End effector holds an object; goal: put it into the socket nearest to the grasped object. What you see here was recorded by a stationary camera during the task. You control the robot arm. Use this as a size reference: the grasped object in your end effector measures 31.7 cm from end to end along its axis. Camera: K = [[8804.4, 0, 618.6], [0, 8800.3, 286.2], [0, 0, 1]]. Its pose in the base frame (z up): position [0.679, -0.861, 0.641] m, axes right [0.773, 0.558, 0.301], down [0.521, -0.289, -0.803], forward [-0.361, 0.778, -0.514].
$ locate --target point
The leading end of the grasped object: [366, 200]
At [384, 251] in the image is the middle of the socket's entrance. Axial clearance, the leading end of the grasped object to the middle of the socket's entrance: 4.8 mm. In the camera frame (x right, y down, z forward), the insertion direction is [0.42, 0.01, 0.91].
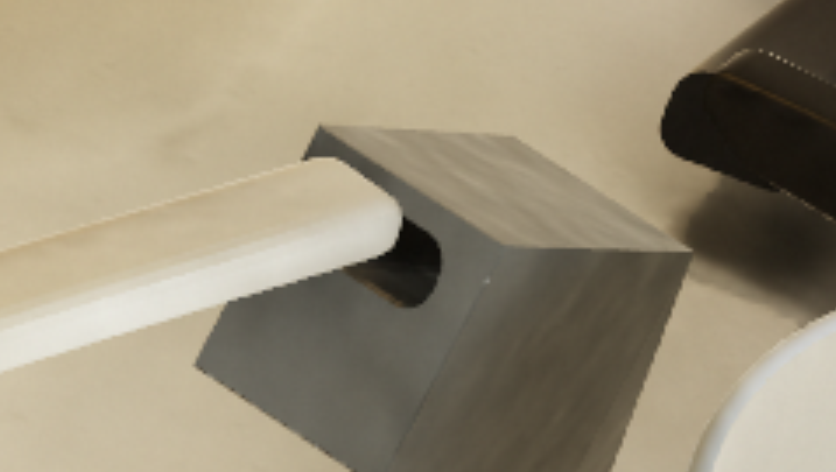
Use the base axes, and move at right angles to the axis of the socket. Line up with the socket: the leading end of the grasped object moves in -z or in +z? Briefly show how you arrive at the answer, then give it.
Move down in the image ≈ 6.1 mm, along [0.49, -0.30, -0.82]
Move away from the camera ≈ -0.3 mm, along [-0.87, -0.17, -0.46]
z: 6.1 × -0.82 + -0.3 × -0.46 = -4.9 mm
=> -z

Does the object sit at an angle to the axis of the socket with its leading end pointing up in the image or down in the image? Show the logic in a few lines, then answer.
Leading end at [366, 200]
50 mm back along its center line: [93, 289]
If it were straight, that would be at [177, 192]
The difference has a component of 99.9 px down in the image
At about 8.53 px/mm, that's 99.9 / 8.53 = 11.7 mm
Its tail end leans asin(11.7 / 50) = 14° that way, so its leading end points up in the image
=> Up

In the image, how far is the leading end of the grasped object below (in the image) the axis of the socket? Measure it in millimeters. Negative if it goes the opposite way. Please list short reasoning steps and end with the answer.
Leading end at [366, 200], socket at [384, 251]
Gap along the axis ≈ 4.8 mm
Pushed straight in, it lands at [384, 201]
Its miss has a component of 50.1 px up in the image
Scale that way ≈ 8.16 px/mm
Offset = 50.1 / 8.16 = 6.1 mm
=> -6.1

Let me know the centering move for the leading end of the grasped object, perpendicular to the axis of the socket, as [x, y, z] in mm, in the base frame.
[3.2, -1.8, -4.9]

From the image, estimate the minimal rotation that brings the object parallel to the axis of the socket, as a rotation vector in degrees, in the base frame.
[-19, 2, 5]

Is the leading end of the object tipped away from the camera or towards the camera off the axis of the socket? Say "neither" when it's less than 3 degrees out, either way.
Towards

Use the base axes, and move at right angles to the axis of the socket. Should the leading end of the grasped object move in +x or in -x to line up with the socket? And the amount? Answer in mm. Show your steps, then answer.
Move down in the image ≈ 6.1 mm, along [0.49, -0.30, -0.82]
Move away from the camera ≈ -0.3 mm, along [-0.87, -0.17, -0.46]
x: 6.1 × 0.49 + -0.3 × -0.87 = 3.2 mm
=> 3.2 mm +x

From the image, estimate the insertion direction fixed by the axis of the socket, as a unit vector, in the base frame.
[0.00, 0.94, -0.35]

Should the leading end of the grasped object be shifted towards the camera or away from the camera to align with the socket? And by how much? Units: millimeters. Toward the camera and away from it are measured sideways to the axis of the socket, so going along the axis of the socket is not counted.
0.3 mm towards

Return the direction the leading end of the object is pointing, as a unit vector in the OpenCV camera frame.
[0.62, -0.22, 0.75]

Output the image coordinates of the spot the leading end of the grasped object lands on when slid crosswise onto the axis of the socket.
[366, 250]
